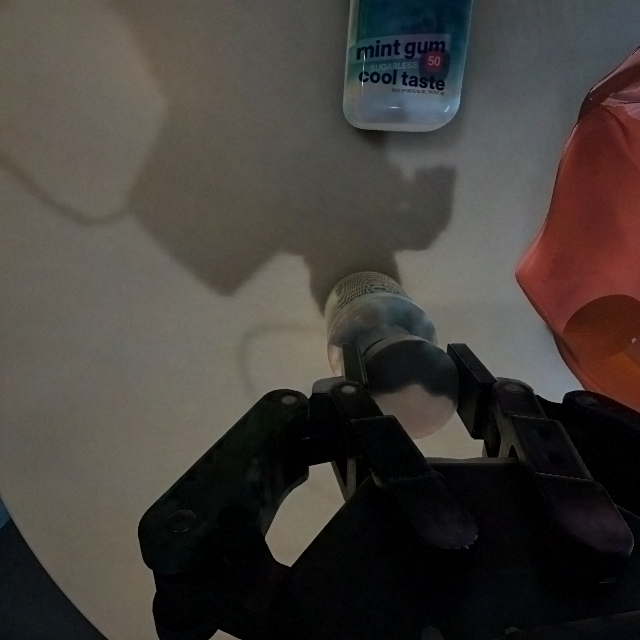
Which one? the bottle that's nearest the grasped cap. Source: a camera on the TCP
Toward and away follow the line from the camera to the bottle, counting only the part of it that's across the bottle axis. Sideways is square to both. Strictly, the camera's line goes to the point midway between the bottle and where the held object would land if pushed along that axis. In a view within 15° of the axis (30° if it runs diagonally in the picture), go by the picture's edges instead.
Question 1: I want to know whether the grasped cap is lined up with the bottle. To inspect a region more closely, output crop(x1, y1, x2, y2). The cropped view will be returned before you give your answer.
crop(330, 270, 480, 420)
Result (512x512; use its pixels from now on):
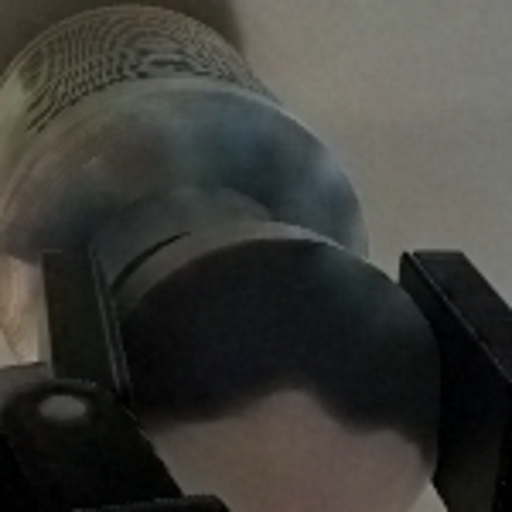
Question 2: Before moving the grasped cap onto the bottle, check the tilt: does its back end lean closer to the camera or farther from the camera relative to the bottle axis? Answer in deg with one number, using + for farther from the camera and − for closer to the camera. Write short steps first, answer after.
Leading end at (250, 381)
10 mm back along its center line: (268, 405)
If it were straight, that would be at (269, 421)
The difference has a component of 14.9 px closer to the camera
At about 7.83 px/mm, that's 14.9 / 7.83 = 1.9 mm
Its back end leans asin(1.9 / 10) = 11° that way, so its leading end points farther from the camera
=> -11
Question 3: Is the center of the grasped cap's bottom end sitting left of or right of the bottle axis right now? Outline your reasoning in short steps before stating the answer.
Leading end at (250, 381), bottle at (209, 339)
Gap along the axis ≈ 15.3 mm
Pushed straight on, it lands at (225, 329)
Its miss has a component of 18.8 px right
Scale that way ≈ 7.67 px/mm
Offset = 18.8 / 7.67 = 2.5 mm
=> right
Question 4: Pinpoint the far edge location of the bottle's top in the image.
(253, 434)
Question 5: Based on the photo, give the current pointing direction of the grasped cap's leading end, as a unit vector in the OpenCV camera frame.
[0.01, -0.11, 0.99]
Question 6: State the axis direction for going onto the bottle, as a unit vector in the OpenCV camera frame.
[-0.02, -0.30, 0.95]
